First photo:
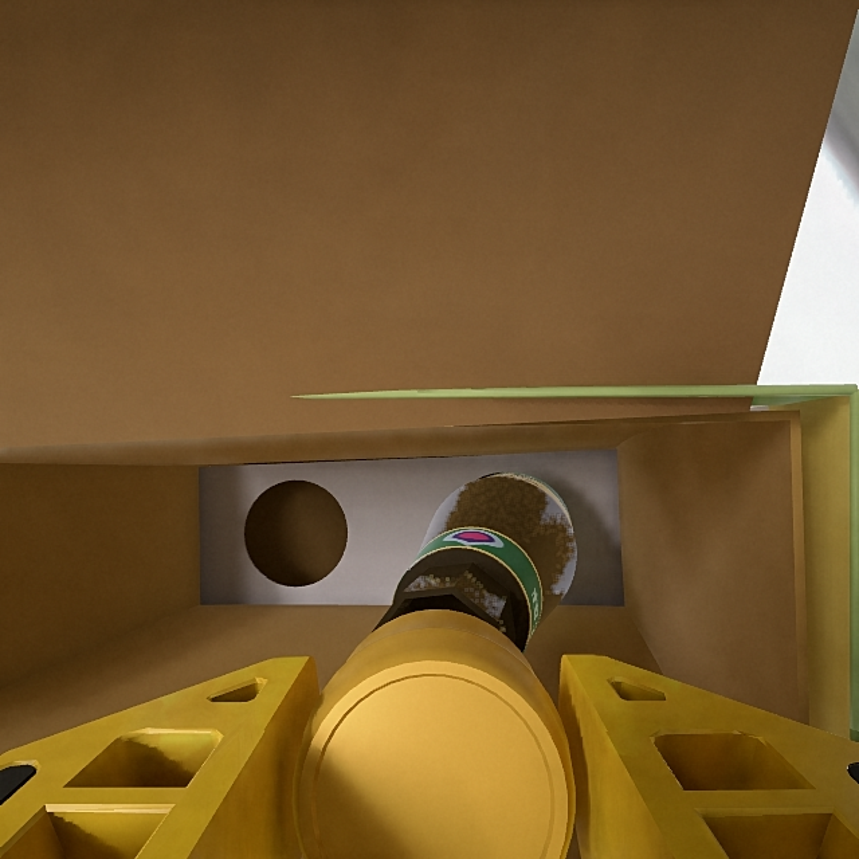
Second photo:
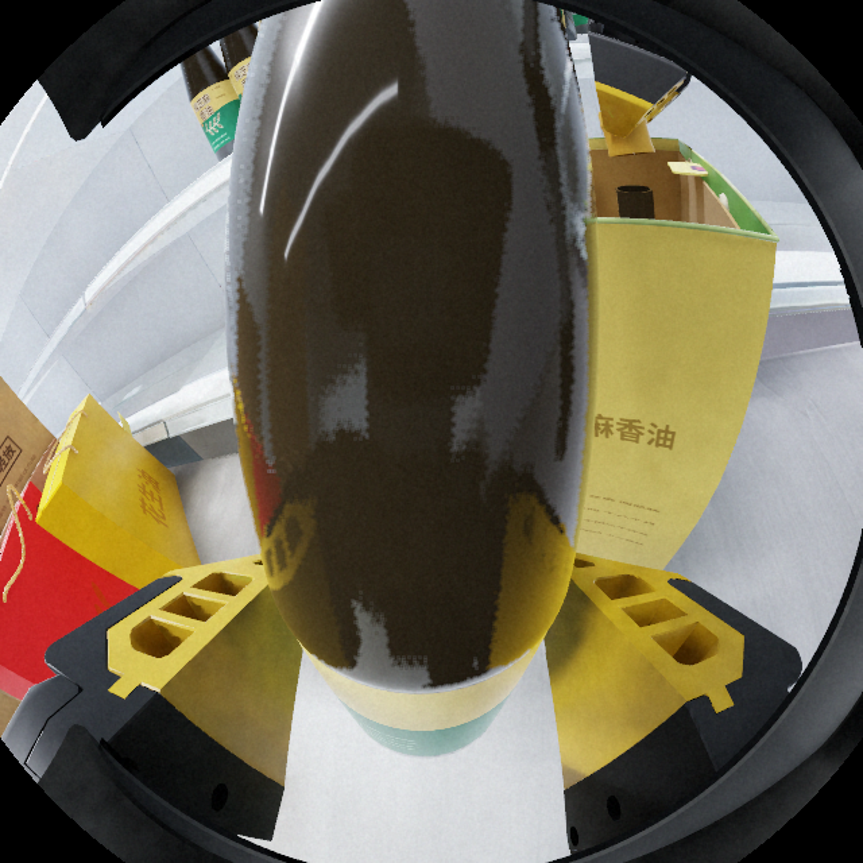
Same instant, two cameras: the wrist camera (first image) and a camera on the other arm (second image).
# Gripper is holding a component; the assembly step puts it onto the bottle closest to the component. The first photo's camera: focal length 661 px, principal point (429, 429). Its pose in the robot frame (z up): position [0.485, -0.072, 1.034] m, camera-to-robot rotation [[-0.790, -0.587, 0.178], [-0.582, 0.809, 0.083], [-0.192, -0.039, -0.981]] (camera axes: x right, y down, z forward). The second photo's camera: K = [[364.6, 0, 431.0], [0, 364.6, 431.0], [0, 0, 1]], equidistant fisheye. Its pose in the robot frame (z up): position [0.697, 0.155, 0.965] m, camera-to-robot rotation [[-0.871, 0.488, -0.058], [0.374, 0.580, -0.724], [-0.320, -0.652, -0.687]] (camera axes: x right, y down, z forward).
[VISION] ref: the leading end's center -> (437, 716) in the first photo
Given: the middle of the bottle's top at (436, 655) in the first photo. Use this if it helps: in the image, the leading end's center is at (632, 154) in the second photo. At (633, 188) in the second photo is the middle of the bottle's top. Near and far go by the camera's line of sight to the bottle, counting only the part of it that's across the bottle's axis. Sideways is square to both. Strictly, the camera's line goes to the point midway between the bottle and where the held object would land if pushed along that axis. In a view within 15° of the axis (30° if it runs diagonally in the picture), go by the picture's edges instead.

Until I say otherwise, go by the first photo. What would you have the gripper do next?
Tilt the component's tail end 5° to the left and 10° away from the viewer, pivoting on its leading end. Move the component 5 mm to the left. Then push it straight on.
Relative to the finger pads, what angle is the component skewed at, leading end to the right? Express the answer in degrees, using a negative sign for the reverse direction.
0
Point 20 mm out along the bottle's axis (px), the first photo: (415, 690)
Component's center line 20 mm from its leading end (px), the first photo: (435, 758)
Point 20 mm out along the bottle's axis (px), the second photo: (630, 162)
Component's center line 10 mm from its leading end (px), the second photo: (628, 140)
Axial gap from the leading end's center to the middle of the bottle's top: 25 mm
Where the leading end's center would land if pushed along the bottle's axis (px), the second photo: (636, 187)
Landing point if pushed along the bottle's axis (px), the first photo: (460, 667)
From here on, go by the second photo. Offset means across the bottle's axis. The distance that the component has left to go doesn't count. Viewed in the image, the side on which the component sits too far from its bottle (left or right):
Right
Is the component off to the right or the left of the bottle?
It's off to the right.
